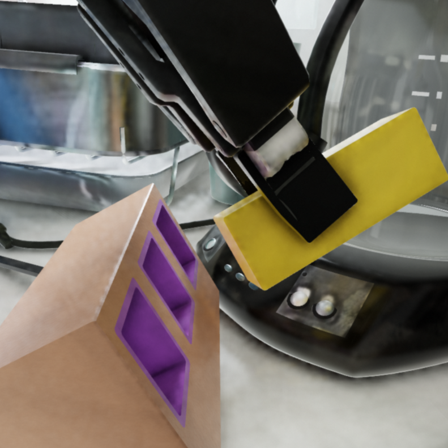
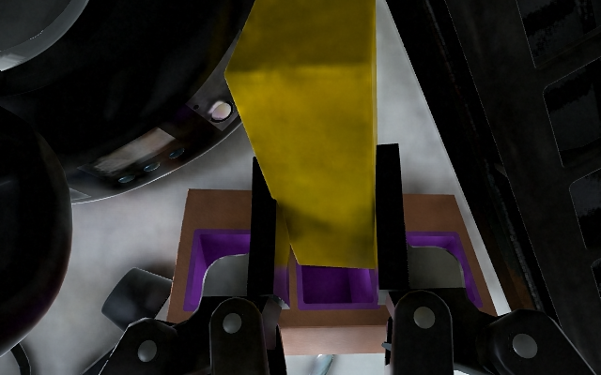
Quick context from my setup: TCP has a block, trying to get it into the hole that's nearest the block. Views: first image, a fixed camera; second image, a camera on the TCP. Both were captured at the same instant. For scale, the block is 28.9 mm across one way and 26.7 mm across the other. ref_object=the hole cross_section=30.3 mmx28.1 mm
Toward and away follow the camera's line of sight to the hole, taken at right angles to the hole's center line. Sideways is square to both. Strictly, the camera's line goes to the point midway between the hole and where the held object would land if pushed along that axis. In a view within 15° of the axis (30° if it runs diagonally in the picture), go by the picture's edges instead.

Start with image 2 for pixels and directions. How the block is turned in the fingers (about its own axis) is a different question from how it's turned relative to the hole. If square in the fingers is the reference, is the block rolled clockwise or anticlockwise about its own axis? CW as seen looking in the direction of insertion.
Clockwise
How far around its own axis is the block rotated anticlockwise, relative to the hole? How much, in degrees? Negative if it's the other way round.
-11
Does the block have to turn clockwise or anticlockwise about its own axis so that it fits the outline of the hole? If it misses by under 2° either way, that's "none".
Anticlockwise
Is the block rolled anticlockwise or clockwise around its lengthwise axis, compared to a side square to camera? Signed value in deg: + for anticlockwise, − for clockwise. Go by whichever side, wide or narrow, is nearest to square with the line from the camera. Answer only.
-13
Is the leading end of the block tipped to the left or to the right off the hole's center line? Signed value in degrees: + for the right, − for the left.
15
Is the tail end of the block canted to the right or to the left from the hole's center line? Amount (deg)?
15° left
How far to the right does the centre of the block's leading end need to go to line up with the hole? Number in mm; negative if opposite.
3.5
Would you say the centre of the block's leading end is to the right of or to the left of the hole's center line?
Left
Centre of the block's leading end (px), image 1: (236, 252)
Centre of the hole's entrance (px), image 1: (169, 285)
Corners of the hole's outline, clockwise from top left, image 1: (151, 236), (191, 300), (188, 336), (142, 266)
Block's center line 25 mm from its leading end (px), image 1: (294, 217)
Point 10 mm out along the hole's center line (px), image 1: (193, 272)
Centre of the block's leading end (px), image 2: (339, 231)
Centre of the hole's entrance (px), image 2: (335, 267)
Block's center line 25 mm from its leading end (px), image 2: (332, 189)
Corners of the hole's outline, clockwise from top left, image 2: (299, 234), (362, 235), (374, 302), (303, 303)
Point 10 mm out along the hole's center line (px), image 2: (339, 256)
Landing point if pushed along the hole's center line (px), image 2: (327, 263)
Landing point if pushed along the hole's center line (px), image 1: (172, 285)
